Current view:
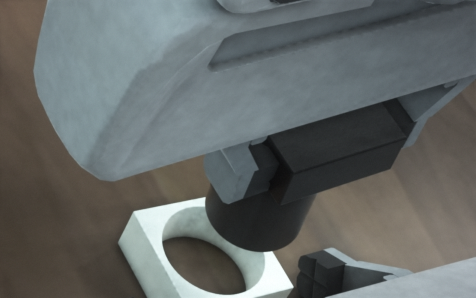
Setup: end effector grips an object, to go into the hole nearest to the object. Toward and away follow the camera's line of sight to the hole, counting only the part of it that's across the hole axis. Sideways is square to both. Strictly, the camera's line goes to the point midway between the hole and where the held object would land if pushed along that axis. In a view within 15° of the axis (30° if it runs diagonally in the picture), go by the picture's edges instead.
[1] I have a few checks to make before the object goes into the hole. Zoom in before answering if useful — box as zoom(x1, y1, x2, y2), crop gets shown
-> zoom(70, 18, 350, 298)
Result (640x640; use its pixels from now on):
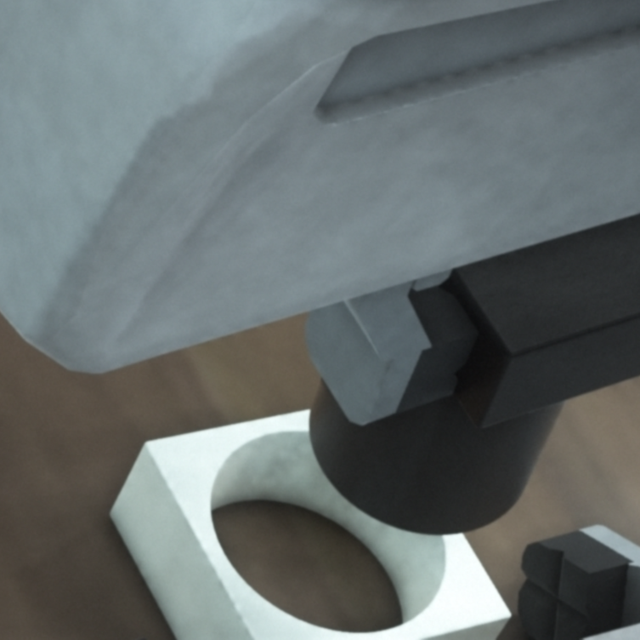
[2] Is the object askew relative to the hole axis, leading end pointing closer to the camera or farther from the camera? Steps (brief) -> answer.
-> If it were straight, the object would be seen about 46° from end-on
It's seen about 39° from end-on
Its top leans 46 - 39 = 7° closer to the camera, so its leading end points farther from the camera
Final answer: Farther
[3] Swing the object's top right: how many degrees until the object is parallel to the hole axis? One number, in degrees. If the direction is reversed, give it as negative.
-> +5
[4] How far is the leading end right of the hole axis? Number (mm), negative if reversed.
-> +5.4
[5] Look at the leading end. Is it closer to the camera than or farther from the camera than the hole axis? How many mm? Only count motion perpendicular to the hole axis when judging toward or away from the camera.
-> Closer, 2.9 mm
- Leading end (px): x=419, y=441
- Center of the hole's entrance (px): x=329, y=529
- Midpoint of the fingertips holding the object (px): x=543, y=326
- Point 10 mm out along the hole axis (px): x=350, y=492
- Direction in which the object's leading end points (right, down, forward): [-0.24, 0.62, 0.75]
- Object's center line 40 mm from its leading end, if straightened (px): x=518, y=275
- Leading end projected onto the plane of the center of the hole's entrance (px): x=350, y=557
